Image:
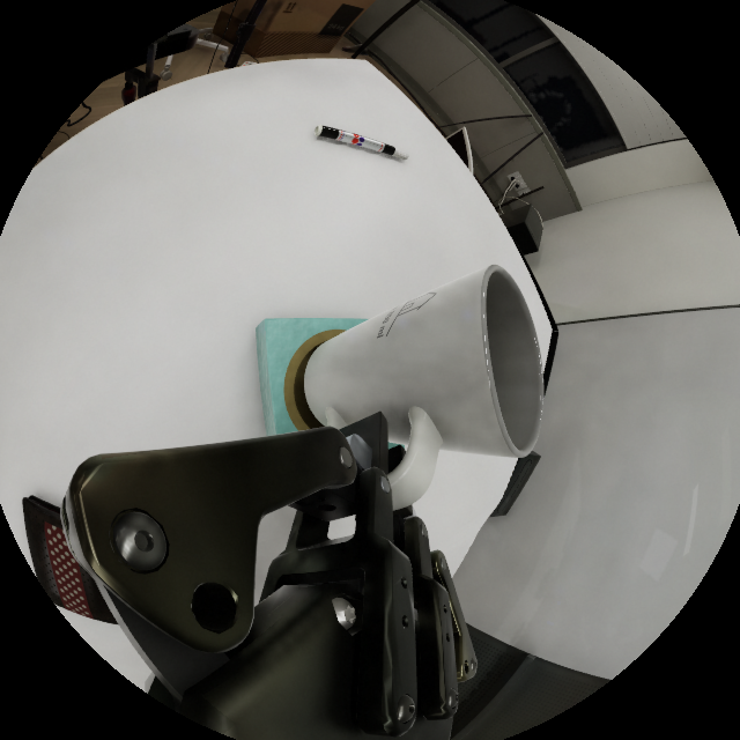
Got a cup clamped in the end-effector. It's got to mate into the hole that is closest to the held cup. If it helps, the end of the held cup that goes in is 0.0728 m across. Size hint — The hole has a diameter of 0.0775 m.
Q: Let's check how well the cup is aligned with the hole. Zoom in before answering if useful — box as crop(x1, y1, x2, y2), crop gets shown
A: crop(230, 140, 560, 470)
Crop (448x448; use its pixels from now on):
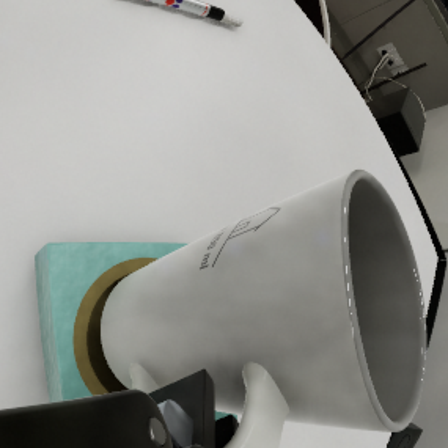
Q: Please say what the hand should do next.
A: Swing the cup's rear end 5° toward the bottom of the picture and 7° nearer to the camera, pivoting on its leading end. Shift the cup 3.2 mm toward the bottom of the picture and 1.7 mm further from the camera. Then guide it straight in.
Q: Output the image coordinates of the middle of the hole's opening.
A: (152, 339)
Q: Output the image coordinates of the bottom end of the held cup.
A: (156, 333)
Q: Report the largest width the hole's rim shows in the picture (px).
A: 137
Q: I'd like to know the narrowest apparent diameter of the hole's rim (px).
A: 120
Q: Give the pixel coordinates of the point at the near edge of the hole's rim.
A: (86, 337)
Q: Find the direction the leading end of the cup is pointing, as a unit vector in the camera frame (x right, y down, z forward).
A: [-0.66, 0.13, 0.74]
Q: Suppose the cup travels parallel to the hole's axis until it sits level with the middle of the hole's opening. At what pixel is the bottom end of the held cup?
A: (149, 333)
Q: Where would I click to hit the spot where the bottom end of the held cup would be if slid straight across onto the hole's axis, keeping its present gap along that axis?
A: (159, 339)
